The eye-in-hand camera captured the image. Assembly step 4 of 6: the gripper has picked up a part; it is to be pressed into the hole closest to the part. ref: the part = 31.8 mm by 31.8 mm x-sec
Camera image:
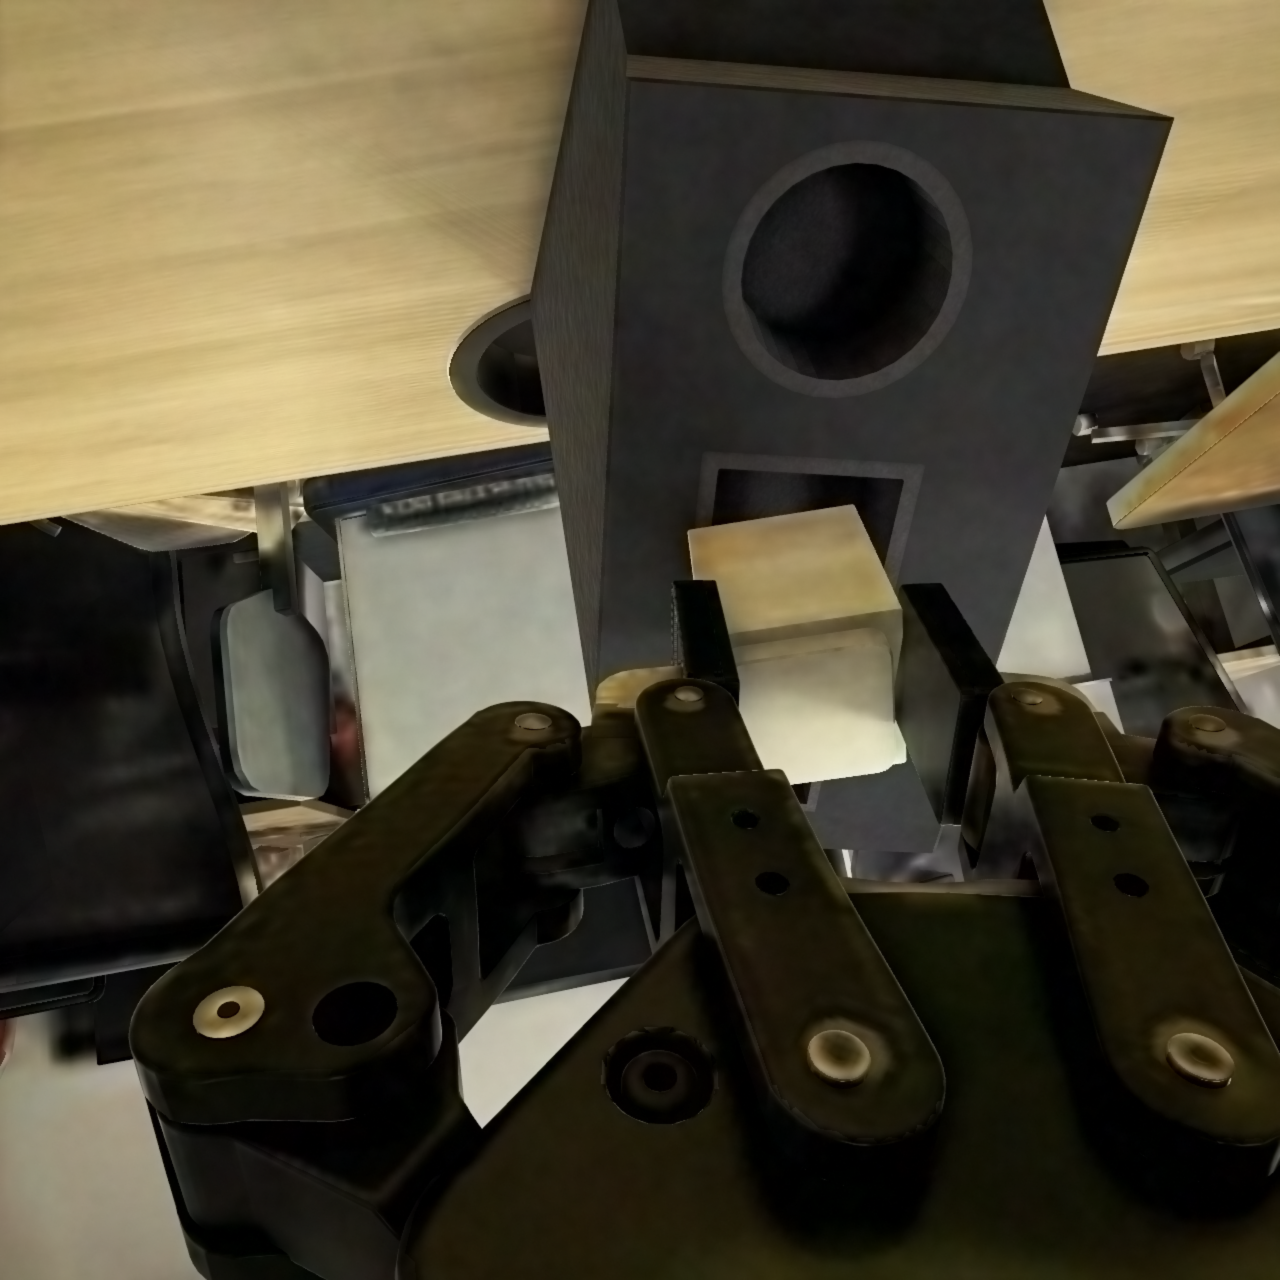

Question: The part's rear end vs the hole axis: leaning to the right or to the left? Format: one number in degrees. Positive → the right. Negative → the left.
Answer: 1

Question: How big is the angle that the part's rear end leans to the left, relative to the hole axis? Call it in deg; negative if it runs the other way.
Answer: -1

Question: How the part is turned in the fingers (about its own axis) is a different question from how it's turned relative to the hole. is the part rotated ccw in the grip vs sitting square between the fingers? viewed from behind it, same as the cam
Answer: yes

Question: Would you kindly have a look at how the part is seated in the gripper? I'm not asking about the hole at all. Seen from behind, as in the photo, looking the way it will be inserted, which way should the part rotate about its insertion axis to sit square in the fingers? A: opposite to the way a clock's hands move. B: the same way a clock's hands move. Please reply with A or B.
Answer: B

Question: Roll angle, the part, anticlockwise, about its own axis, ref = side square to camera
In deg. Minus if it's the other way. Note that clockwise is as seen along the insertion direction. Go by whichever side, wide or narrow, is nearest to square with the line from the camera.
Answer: -8

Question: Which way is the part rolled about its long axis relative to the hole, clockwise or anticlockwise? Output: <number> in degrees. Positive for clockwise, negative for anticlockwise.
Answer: -13

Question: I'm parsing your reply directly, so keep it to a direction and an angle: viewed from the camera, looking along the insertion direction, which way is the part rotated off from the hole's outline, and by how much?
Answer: counterclockwise 13°

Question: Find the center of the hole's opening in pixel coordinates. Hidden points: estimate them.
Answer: (797, 556)

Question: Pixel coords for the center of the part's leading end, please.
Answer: (777, 588)

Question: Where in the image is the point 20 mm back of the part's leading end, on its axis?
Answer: (792, 643)

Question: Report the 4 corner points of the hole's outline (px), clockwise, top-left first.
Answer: (718, 468), (904, 479), (868, 634), (699, 626)

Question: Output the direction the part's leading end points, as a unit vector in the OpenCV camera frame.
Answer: [-0.02, -0.54, 0.84]

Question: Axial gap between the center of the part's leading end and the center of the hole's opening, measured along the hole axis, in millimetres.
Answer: 10.0 mm

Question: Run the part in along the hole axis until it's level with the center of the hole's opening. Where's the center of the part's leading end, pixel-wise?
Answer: (771, 563)

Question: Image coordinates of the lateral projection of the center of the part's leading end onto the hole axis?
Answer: (804, 580)
